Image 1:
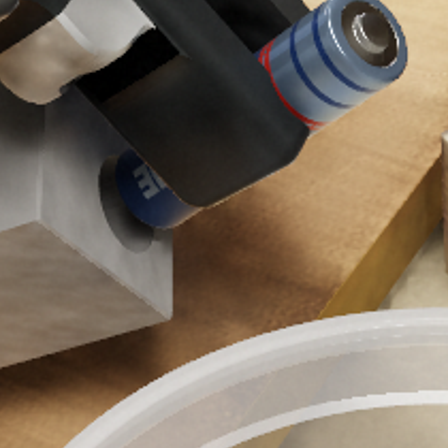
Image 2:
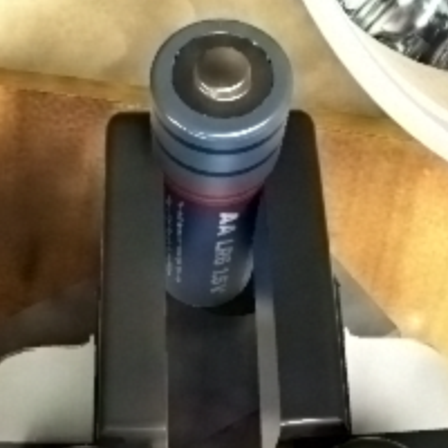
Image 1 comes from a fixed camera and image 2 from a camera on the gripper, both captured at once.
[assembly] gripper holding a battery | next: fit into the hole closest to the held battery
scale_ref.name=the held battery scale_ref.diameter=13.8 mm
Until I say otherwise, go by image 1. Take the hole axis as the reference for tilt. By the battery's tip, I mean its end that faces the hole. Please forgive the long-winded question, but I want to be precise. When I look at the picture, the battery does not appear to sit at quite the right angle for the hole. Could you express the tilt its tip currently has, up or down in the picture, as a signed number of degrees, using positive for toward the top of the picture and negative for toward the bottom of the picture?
-12°
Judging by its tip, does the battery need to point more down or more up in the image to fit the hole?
up
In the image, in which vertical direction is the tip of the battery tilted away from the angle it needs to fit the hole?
Down
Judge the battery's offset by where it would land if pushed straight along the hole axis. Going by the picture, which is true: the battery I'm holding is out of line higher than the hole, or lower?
higher
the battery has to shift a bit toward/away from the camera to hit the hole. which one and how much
toward, 4.4 mm
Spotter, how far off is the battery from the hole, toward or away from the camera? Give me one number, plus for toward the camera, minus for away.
-4.4 mm
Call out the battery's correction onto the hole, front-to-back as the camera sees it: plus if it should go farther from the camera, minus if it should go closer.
-4.4 mm
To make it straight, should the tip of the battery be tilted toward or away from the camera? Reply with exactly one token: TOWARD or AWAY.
TOWARD
